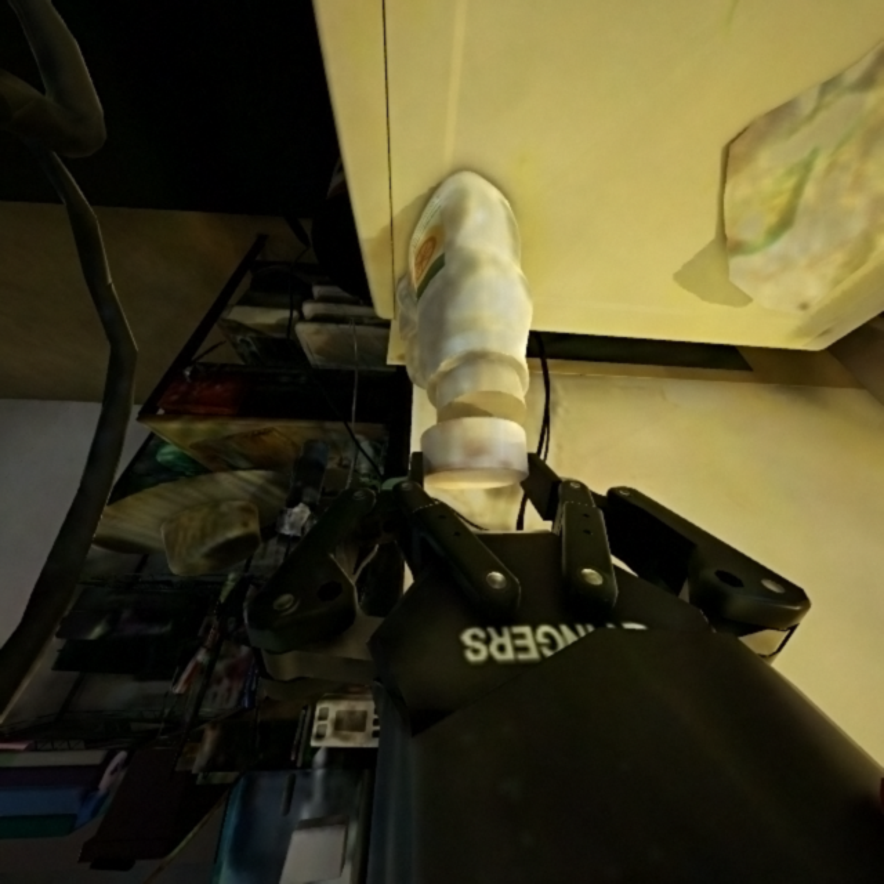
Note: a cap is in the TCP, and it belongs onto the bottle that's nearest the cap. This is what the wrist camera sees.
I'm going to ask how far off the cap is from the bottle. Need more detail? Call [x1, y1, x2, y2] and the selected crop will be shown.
[390, 330, 570, 510]
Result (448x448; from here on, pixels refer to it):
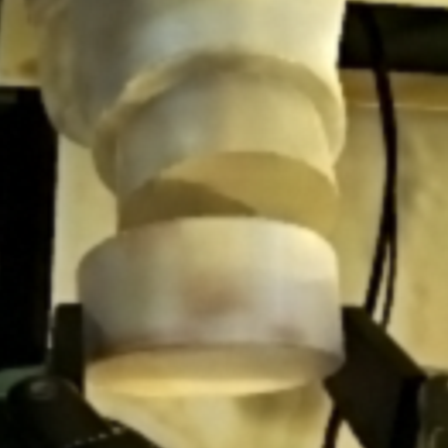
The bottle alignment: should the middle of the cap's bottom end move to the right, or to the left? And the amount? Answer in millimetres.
right, 7 mm
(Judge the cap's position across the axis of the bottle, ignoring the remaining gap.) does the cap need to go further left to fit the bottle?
no
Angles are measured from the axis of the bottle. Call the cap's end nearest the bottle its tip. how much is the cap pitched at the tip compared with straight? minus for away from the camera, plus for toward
+12°
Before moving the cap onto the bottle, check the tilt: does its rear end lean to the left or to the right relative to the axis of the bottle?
left
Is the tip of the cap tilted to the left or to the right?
The tip is tilted to the right.
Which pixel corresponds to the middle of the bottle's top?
(227, 225)
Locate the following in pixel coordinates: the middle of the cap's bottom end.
(203, 266)
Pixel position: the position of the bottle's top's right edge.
(341, 211)
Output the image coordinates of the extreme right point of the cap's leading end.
(334, 257)
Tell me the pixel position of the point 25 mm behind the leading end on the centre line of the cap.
(209, 368)
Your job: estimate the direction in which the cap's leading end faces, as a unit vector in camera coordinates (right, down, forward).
[-0.02, -0.94, 0.33]
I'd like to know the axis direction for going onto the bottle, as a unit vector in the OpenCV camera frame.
[-0.03, -0.85, 0.52]
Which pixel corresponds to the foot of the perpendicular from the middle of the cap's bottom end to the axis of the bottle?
(232, 264)
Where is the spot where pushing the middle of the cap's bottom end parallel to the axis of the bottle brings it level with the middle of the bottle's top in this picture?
(199, 227)
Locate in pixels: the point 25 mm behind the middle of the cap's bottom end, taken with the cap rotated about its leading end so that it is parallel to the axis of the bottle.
(213, 361)
